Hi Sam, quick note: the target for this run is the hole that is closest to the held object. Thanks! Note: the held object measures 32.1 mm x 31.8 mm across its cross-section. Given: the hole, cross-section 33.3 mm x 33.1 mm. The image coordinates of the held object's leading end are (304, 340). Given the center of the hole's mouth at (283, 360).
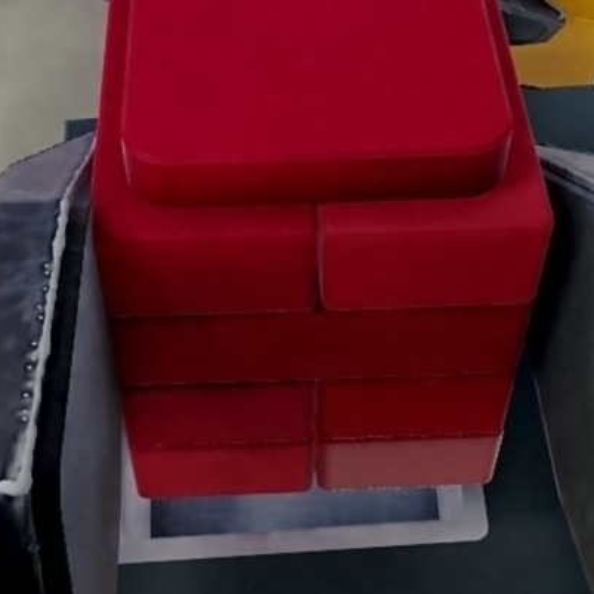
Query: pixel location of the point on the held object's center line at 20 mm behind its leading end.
(306, 215)
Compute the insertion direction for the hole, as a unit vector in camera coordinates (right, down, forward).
[0.04, 0.52, 0.86]
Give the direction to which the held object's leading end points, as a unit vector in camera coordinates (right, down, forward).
[0.01, 0.72, 0.69]
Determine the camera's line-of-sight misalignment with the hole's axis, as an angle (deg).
16°
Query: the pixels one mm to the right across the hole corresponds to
9.6
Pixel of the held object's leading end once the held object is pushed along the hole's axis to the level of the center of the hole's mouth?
(305, 359)
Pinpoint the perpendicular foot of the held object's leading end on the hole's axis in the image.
(281, 341)
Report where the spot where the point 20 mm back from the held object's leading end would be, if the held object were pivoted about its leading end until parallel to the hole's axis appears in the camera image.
(302, 267)
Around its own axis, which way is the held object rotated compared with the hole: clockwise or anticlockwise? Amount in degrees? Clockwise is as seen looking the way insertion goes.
clockwise, 1°
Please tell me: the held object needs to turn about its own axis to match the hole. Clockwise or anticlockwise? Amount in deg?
anticlockwise, 1°
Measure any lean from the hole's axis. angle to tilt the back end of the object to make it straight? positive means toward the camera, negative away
+15°
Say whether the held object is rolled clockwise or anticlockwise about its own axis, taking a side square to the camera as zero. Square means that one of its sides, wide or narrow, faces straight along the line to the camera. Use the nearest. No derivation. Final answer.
anticlockwise
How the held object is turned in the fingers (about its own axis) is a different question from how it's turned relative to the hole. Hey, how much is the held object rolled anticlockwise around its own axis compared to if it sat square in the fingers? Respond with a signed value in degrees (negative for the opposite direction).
0
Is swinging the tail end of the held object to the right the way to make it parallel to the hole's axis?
no
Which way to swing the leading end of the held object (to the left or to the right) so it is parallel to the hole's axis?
right
